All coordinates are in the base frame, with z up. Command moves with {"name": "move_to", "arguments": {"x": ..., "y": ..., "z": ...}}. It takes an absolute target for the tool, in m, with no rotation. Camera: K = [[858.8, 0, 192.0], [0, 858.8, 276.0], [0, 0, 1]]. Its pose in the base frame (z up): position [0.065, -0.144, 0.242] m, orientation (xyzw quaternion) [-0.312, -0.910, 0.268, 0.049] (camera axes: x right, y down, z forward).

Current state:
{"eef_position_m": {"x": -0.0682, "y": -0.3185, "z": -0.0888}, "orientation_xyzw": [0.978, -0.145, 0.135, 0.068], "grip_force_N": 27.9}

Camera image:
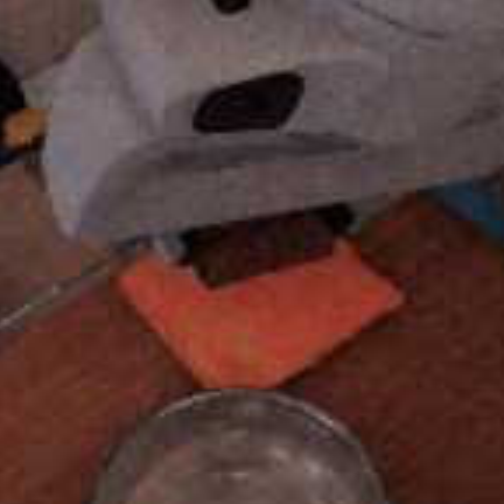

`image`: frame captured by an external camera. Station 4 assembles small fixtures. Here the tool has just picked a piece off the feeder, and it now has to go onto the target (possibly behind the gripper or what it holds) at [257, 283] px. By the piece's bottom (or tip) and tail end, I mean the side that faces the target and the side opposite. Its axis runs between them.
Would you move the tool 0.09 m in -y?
{"name": "move_to", "arguments": {"x": -0.0682, "y": -0.4085, "z": -0.0888}}
